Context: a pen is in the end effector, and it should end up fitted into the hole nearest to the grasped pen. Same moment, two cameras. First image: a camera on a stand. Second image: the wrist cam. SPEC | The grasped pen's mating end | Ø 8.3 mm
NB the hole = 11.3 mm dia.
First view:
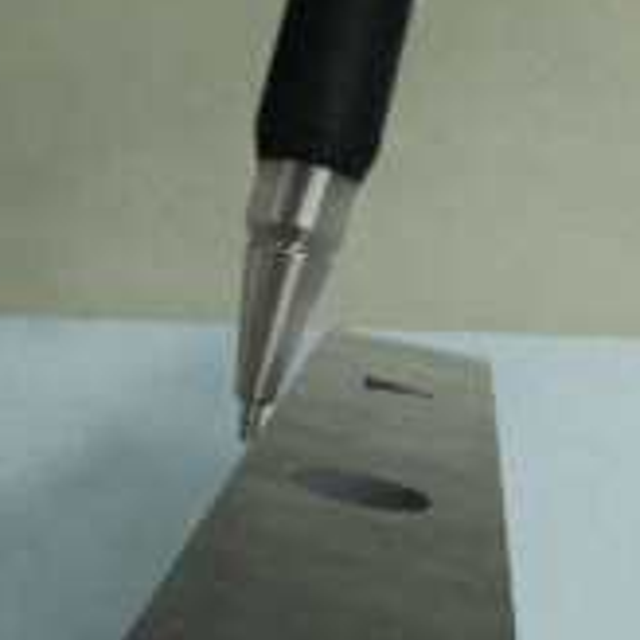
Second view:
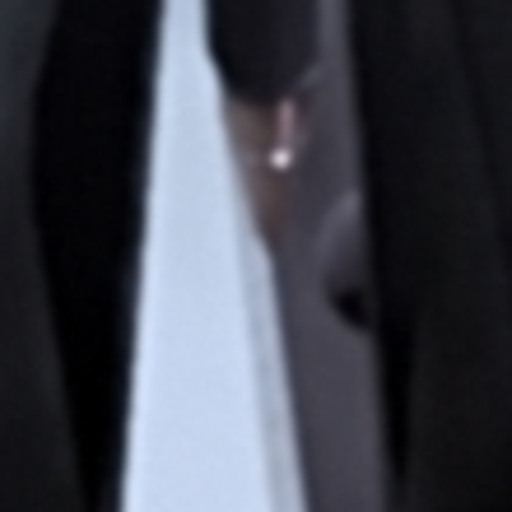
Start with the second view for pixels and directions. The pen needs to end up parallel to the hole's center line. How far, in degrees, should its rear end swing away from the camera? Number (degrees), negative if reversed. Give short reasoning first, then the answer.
If it were straight, the pen would be seen about 22° from end-on
It's seen about 36° from end-on
Its rear end leans 36 - 22 = 14° away from the camera, so its leading end points towards the camera
Final answer: -14
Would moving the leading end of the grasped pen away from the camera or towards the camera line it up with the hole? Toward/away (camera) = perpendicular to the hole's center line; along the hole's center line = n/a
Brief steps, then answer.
The second view: leading end at (269, 253), hole at (378, 258)
The first view: leading end at (243, 441), hole at (360, 489)
Let g be the gap along the axis, d the offset away from the second view's camera, and s the offset to the right in the second view
s ≈ -9.9 mm
In the second view it looks -0.9 mm out along the axis: 0.38 g + 0.92 d + 0.07 s = -0.9
In the first view it looks 1.7 mm out along the axis: 0.98 g + 0.2 d - 0.06 s = 1.7
Solving: g = 1.3 mm, d = -0.8 mm
Final answer: Away
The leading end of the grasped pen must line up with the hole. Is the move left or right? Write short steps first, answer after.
Leading end at (269, 253), hole at (378, 258)
Gap along the axis ≈ 1.4 mm
Pushed straight in, it lands at (269, 260)
Its miss has a component of 109.8 px left
Scale that way ≈ 11.11 px/mm
Offset = 109.8 / 11.11 = 9.9 mm
Final answer: Right
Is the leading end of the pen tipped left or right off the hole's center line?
Right
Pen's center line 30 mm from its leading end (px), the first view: (330, 81)
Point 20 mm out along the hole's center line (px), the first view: (412, 236)
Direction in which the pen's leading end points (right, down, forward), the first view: [-0.22, 0.95, -0.23]
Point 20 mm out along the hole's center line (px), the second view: (389, 141)
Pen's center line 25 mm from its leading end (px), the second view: (264, 33)
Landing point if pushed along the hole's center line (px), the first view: (240, 458)
